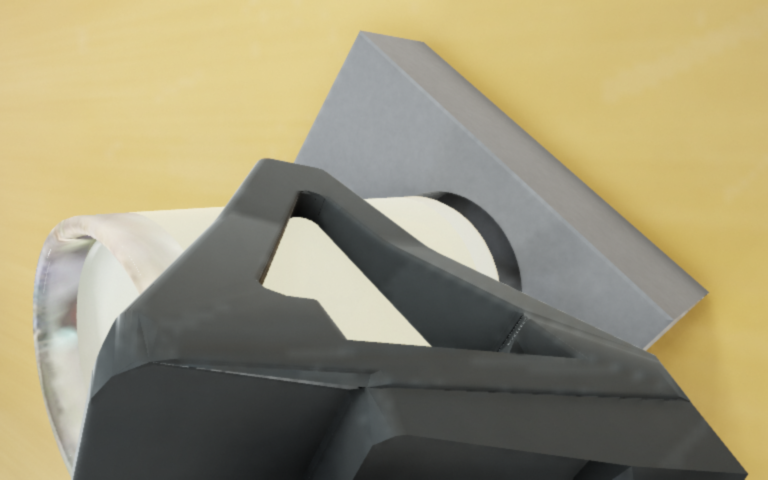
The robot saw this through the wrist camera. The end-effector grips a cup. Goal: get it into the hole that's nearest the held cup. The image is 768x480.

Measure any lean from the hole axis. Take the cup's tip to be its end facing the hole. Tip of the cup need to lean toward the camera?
No
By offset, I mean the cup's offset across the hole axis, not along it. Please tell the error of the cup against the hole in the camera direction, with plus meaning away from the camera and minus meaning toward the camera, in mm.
-2.8 mm
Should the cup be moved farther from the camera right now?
Yes
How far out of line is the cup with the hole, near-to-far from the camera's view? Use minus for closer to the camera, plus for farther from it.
-2.8 mm
